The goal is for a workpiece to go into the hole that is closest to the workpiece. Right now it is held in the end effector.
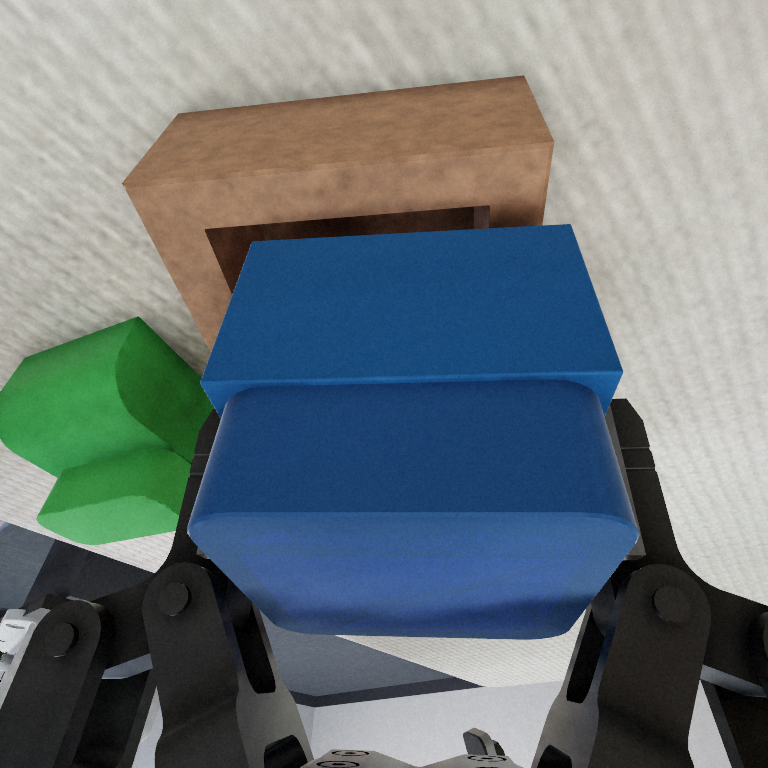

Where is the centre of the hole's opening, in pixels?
x=363, y=326
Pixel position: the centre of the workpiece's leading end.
x=413, y=345
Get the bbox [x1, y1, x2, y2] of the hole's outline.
[203, 205, 490, 405]
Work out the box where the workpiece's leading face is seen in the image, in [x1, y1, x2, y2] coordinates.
[250, 223, 572, 422]
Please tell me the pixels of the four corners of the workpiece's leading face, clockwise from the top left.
x=250, y=241, x=572, y=223, x=528, y=418, x=313, y=422
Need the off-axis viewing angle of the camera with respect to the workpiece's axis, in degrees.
45.8 degrees
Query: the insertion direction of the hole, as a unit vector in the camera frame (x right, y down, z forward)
[0.04, -0.75, 0.66]
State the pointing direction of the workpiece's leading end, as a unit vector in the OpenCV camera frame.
[0.04, -0.77, 0.64]
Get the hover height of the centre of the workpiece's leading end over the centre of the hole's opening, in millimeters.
12.9 mm
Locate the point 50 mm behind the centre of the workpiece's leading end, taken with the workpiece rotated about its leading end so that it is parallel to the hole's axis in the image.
x=414, y=542
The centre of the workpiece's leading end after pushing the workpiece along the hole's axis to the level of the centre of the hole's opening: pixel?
x=413, y=310
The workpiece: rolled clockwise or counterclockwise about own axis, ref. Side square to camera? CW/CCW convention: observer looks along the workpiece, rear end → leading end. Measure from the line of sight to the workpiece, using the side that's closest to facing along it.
counterclockwise
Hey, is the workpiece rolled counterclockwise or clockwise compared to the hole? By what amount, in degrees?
clockwise, 1.2 degrees
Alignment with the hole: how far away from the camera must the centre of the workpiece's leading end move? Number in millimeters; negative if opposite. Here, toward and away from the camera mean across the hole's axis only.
6.1
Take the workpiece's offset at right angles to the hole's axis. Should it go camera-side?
No.
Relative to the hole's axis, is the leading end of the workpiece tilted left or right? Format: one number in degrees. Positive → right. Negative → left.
0.4
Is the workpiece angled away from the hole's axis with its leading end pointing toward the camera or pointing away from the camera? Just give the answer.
toward
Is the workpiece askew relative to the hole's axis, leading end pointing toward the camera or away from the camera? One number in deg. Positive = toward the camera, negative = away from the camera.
1.7
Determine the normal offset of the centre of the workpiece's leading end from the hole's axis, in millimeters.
14.5 mm
